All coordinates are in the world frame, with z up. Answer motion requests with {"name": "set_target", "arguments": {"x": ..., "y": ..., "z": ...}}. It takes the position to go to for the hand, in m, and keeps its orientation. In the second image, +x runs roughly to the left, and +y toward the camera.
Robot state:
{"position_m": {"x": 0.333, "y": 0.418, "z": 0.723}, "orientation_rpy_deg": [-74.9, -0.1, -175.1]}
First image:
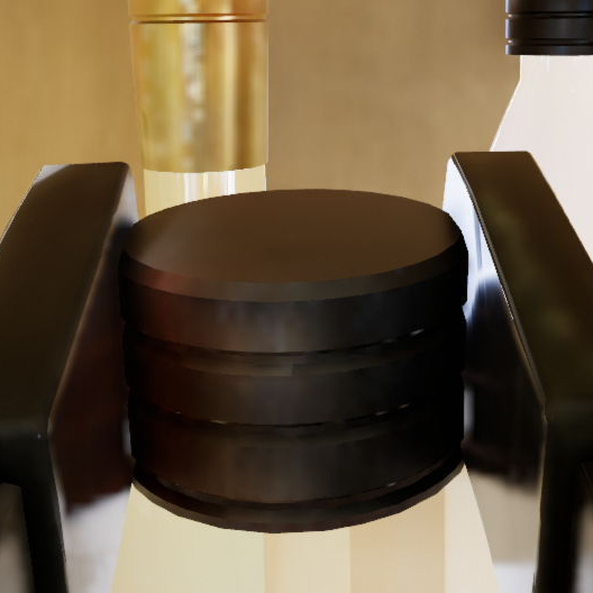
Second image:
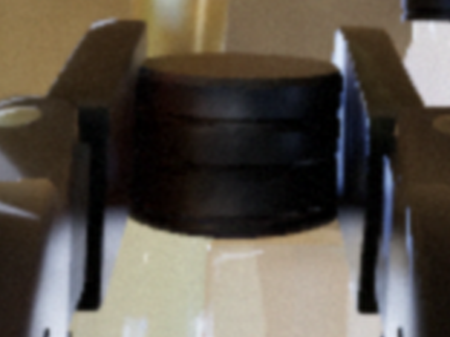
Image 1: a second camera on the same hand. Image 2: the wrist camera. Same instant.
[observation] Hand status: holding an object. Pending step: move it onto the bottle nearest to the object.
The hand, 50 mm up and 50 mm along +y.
{"name": "set_target", "arguments": {"x": 0.333, "y": 0.468, "z": 0.773}}
